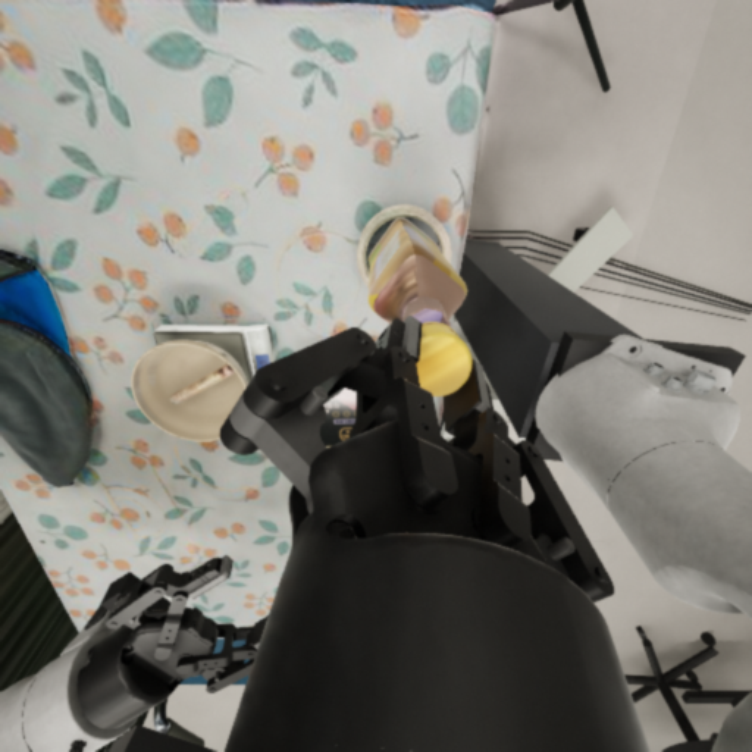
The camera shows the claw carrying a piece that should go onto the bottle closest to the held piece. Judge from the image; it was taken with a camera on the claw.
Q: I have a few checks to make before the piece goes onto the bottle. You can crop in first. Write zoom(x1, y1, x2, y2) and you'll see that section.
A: zoom(330, 290, 480, 440)
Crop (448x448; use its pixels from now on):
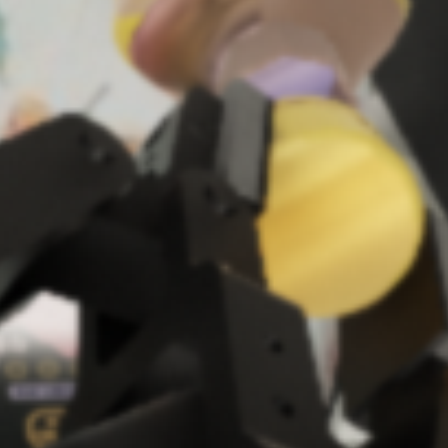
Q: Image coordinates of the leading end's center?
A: [298, 190]
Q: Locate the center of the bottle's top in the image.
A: [290, 113]
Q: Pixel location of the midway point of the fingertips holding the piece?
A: [306, 208]
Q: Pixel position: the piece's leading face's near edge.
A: [268, 102]
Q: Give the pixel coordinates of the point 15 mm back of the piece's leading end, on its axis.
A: [317, 214]
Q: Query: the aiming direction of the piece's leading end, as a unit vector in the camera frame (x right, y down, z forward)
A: [-0.07, -0.32, 0.95]
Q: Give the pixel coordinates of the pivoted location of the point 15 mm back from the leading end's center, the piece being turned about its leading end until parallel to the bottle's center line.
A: [310, 230]
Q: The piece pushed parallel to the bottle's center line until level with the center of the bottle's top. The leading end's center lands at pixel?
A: [275, 114]
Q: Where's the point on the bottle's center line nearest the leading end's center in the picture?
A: [315, 189]
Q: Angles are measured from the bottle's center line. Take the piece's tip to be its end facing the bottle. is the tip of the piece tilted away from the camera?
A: yes
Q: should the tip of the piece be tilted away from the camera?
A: no
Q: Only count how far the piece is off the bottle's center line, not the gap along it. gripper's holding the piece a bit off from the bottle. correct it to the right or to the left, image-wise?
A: to the right
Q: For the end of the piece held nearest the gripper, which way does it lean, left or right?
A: right
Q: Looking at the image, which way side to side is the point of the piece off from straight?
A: Left
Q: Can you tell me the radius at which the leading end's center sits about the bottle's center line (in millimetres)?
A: 2.9
